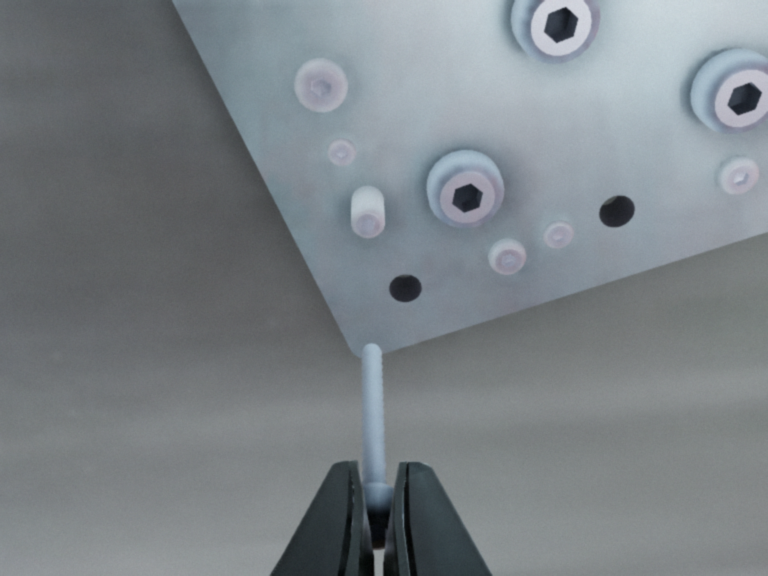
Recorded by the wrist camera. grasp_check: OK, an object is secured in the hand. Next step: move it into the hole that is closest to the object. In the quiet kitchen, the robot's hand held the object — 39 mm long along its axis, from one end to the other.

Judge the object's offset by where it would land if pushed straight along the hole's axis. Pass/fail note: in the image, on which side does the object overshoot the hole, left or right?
Left

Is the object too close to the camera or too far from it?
Too far

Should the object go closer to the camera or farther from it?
Closer

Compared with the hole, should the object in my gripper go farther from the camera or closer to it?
It should go closer to the camera.
